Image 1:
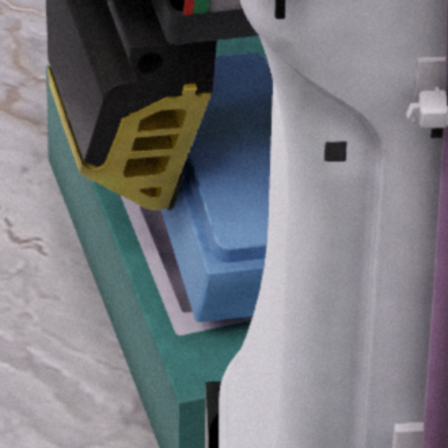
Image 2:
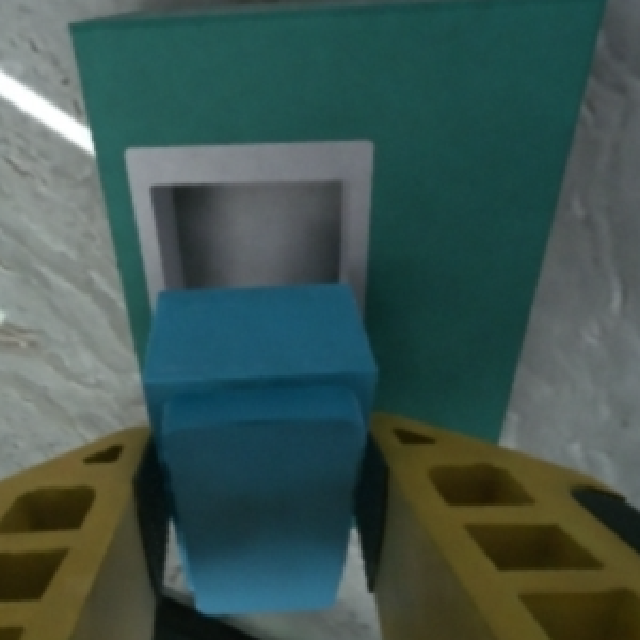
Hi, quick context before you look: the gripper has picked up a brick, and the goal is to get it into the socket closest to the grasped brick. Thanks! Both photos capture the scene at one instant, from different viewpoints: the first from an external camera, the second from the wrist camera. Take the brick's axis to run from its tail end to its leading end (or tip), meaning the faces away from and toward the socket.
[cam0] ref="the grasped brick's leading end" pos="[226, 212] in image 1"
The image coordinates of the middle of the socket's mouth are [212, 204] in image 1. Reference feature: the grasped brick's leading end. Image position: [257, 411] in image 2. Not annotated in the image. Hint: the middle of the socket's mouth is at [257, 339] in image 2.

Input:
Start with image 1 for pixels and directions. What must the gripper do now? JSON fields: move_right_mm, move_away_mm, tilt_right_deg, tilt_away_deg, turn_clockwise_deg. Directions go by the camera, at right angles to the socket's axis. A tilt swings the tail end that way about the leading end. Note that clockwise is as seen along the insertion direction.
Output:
{"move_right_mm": -3.5, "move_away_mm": 10.9, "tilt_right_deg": -8, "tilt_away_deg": 5, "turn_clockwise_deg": -2}
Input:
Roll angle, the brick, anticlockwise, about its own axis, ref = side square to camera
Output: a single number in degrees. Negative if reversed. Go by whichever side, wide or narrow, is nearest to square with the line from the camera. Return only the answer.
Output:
25
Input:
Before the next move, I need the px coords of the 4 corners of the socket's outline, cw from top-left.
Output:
[107, 126], [239, 99], [320, 284], [182, 313]
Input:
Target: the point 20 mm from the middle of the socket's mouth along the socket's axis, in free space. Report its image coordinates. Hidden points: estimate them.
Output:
[212, 146]
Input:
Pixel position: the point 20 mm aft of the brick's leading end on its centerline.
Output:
[238, 160]
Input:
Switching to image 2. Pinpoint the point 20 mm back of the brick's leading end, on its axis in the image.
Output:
[263, 510]
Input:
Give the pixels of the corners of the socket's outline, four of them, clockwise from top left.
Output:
[149, 185], [350, 179], [340, 456], [191, 452]
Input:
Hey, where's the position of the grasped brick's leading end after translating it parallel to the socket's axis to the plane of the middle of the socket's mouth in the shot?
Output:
[260, 382]
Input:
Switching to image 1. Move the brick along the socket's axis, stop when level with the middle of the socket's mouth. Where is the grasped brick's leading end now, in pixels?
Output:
[225, 236]
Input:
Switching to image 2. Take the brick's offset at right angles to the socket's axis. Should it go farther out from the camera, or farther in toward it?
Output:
Farther in toward the camera, 11.4 mm.
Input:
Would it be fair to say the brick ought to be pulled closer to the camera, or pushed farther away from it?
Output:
pulled
